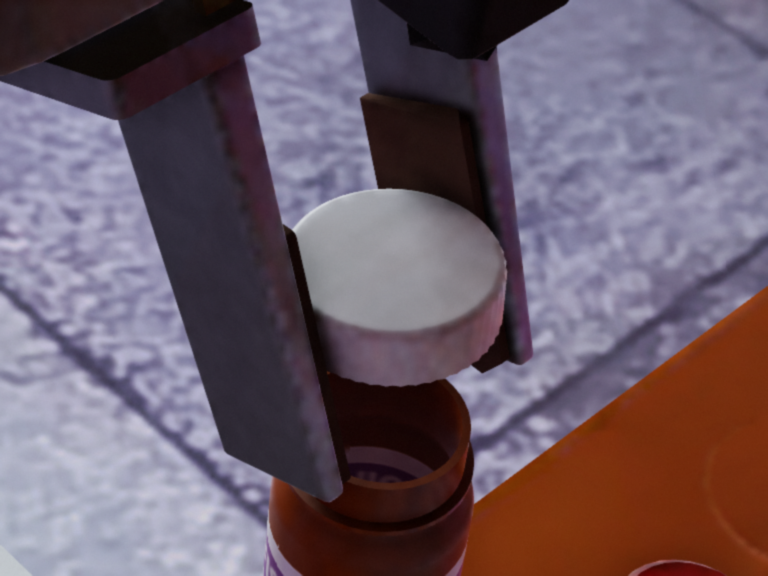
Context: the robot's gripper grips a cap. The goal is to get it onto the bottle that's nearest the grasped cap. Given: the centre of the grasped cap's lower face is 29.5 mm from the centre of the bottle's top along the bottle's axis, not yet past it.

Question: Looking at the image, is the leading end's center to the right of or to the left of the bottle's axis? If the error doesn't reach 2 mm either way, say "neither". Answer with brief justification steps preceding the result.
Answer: Leading end at [391, 307], bottle at [382, 420]
Gap along the axis ≈ 29.5 mm
Pushed straight on, it lands at [375, 423]
Its miss has a component of 7.1 px to the left
Scale that way ≈ 5.74 px/mm
Offset = 7.1 / 5.74 = 1.2 mm
Answer: neither
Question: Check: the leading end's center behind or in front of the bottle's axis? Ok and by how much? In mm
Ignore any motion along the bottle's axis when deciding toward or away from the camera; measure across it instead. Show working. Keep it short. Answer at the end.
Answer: Leading end at [391, 307], bottle at [382, 420]
Gap along the axis ≈ 29.5 mm
Pushed straight on, it lands at [375, 423]
Its miss has a component of 4.7 px toward the viewer
Scale that way ≈ 4.33 px/mm
Offset = 4.7 / 4.33 = 1.1 mm
Answer: 1.1 mm in front
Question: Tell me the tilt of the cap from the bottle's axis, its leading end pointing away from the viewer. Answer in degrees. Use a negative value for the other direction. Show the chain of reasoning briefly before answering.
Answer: If it were straight, the cap would be seen about 44° from end-on
It's seen about 47° from end-on
Its back end leans 47 - 44 = 3° away from the viewer, so its leading end points toward the viewer
Answer: -3
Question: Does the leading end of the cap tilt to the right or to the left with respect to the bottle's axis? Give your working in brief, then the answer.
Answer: Leading end at [391, 307]
10 mm back along its center line: [393, 262]
If it were straight, that would be at [396, 264]
The difference has a component of 3.9 px to the left
At about 6.2 px/mm, that's 3.9 / 6.2 = 0.6 mm
Its back end leans asin(0.6 / 10) = 3° that way, so its leading end points to the right
Answer: Right
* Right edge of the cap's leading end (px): [502, 317]
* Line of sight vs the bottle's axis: 41 degrees
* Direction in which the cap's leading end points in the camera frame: [-0.03, 0.74, 0.68]
